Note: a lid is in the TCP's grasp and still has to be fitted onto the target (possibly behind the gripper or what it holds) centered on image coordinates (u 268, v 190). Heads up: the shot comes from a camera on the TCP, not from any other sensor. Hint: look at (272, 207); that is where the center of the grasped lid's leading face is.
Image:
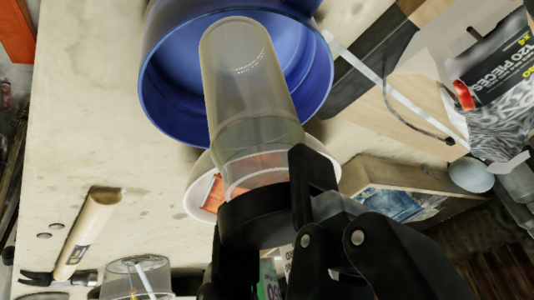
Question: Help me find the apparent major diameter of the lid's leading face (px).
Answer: 112 px
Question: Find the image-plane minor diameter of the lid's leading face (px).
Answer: 42 px
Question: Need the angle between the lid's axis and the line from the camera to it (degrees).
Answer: 69°
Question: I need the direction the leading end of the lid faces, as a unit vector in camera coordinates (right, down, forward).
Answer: [-0.21, -0.82, 0.52]
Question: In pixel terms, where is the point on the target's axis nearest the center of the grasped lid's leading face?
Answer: (272, 206)
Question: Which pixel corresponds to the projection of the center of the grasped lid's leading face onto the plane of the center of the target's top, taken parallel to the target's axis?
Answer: (269, 192)
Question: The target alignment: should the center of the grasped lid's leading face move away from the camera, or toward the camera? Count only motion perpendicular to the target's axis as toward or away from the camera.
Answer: toward
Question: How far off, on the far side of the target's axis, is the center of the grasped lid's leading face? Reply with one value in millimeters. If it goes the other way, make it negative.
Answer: +2
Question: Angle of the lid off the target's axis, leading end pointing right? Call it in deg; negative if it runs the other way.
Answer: 0
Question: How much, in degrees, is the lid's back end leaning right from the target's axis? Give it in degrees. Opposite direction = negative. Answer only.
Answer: 0
